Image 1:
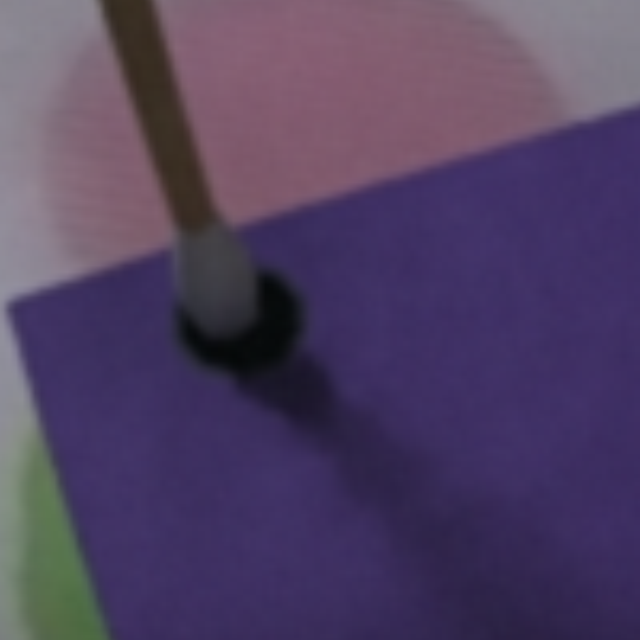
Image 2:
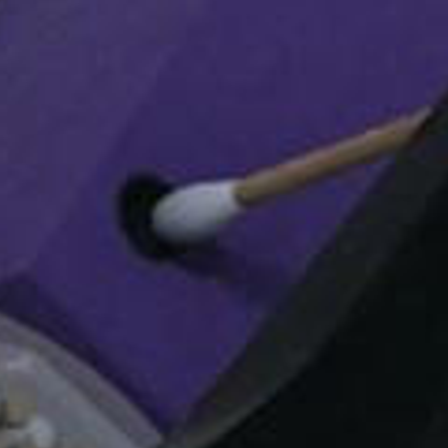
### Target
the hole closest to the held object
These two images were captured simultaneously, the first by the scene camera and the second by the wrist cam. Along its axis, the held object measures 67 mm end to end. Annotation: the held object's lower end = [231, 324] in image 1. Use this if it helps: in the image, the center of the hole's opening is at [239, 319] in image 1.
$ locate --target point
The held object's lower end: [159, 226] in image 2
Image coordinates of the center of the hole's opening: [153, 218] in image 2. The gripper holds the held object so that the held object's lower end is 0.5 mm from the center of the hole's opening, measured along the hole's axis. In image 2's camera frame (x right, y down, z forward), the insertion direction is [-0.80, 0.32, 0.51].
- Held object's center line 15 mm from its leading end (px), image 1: [171, 146]
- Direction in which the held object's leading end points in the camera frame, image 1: [-0.03, 0.54, 0.84]
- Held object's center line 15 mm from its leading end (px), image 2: [292, 176]
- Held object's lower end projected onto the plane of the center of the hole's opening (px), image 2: [155, 227]
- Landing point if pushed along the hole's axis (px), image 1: [232, 330]

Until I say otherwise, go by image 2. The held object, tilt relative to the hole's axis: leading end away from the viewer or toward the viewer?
Away

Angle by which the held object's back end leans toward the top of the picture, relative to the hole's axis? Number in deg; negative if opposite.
-2

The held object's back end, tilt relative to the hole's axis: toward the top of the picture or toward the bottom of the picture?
Down

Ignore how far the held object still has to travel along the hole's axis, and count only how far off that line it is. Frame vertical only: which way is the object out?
Toward the bottom

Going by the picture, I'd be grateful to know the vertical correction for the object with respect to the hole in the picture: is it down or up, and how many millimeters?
Up, 1 mm

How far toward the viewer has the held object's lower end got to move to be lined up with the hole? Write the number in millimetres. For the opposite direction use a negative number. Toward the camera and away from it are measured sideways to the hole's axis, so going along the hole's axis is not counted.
0

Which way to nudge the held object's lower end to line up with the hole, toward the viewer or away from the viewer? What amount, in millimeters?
0 mm

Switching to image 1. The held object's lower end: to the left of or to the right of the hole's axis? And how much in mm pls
0 mm
